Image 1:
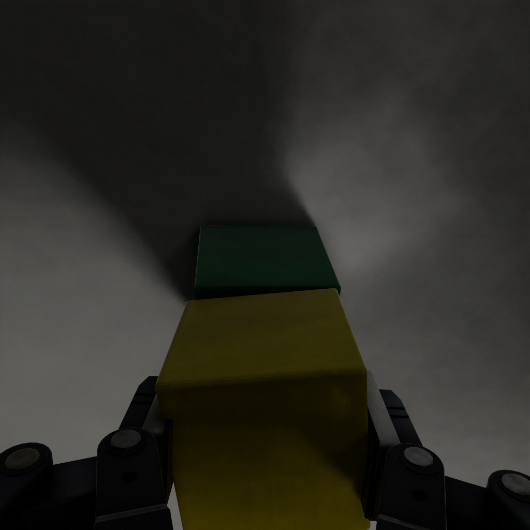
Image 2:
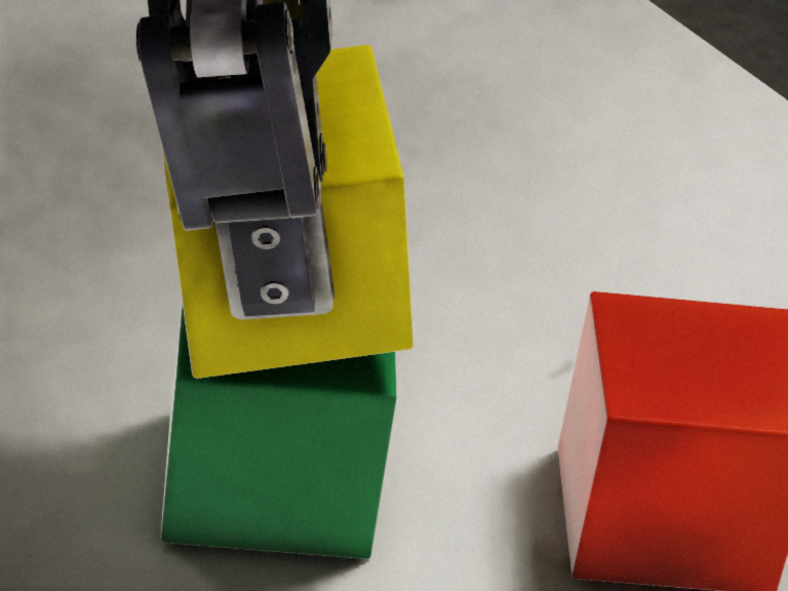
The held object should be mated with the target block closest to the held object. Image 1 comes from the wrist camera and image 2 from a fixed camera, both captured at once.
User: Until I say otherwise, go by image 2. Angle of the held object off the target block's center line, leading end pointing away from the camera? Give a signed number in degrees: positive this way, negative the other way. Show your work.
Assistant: If it were straight, the held object would be seen about 54° from end-on
It's seen about 49° from end-on
Its rear end leans 54 - 49 = 5° toward the camera, so its leading end points away from the camera
=> 5
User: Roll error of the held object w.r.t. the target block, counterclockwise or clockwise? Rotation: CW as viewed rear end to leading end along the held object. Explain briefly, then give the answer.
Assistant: Across its leading end, its midline runs from (183, 308) to (397, 279)
Matched to the target block, that would run from (183, 299) to (399, 289)
So it's rolled about 8° counterclockwise
=> counterclockwise
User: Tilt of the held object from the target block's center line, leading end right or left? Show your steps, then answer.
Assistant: Leading end at (291, 294)
10 mm back along its center line: (287, 260)
If it were straight, that would be at (295, 258)
The difference has a component of 7.5 px left
At about 4.44 px/mm, that's 7.5 / 4.44 = 1.7 mm
Its rear end leans asin(1.7 / 10) = 10° that way, so its leading end points right
=> right
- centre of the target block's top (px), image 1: (265, 345)
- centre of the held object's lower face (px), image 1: (267, 359)
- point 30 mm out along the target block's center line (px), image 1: (273, 409)
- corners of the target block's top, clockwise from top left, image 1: (193, 287), (342, 286), (326, 395), (197, 398)
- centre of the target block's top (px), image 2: (288, 321)
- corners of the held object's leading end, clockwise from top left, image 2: (174, 240), (382, 213), (414, 350), (193, 381)
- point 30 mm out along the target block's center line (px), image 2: (302, 213)
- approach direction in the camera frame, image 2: [-0.13, 0.80, 0.58]
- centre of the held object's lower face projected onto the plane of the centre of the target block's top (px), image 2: (287, 320)
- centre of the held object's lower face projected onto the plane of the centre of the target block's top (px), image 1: (266, 345)
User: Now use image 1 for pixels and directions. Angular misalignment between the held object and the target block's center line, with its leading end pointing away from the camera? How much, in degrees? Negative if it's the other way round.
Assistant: 11
